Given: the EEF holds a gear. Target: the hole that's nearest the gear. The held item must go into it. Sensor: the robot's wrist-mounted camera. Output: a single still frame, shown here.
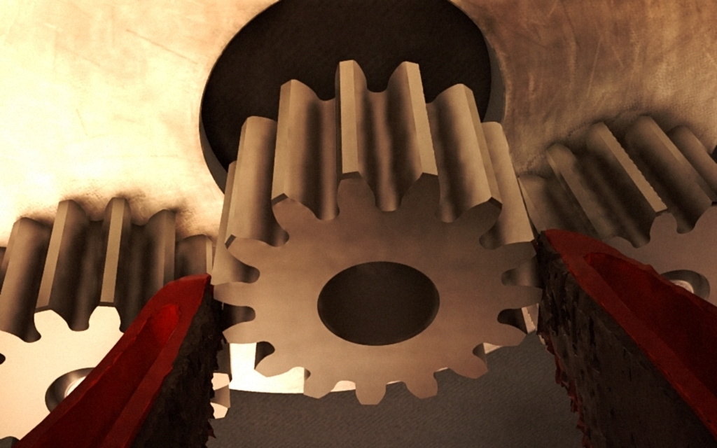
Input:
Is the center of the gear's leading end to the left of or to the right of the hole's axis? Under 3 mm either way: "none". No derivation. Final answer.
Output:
none
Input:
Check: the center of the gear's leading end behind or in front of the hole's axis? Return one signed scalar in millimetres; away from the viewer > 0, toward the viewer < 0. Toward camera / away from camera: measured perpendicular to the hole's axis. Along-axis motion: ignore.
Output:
0.5
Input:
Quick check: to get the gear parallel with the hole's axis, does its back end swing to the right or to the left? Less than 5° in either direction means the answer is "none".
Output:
right
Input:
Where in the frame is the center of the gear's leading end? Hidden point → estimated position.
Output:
[370, 182]
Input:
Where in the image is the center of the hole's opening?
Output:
[356, 127]
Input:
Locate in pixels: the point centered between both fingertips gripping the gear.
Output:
[376, 251]
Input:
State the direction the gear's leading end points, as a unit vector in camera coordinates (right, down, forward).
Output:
[-0.03, -0.65, 0.76]
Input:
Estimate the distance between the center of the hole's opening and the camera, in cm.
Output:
13.1 cm
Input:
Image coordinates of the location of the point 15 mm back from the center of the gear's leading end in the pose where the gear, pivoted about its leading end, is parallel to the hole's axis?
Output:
[388, 246]
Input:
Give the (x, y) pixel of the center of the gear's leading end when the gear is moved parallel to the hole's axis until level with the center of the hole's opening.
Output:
[355, 129]
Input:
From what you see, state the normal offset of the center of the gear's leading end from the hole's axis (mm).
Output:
0.6
